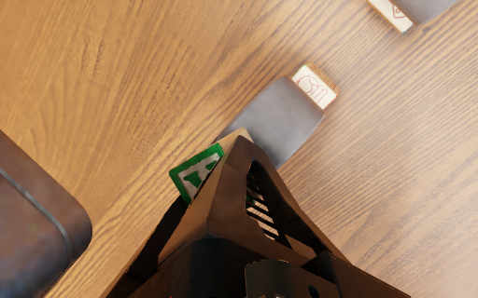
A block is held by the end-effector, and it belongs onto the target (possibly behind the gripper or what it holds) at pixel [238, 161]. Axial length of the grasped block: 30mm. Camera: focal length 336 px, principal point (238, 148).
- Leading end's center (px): (236, 165)
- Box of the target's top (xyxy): [205, 127, 272, 194]
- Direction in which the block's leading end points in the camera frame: [0.36, -0.27, 0.89]
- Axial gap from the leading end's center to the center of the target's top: 4 mm
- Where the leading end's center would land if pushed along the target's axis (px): (238, 162)
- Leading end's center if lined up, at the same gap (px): (235, 164)
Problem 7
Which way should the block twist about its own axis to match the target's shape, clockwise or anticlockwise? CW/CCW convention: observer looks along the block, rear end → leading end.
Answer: Anticlockwise
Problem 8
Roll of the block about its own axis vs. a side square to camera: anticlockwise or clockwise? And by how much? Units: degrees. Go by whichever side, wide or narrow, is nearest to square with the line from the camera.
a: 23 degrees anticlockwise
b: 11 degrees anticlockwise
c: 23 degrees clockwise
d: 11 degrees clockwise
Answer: d
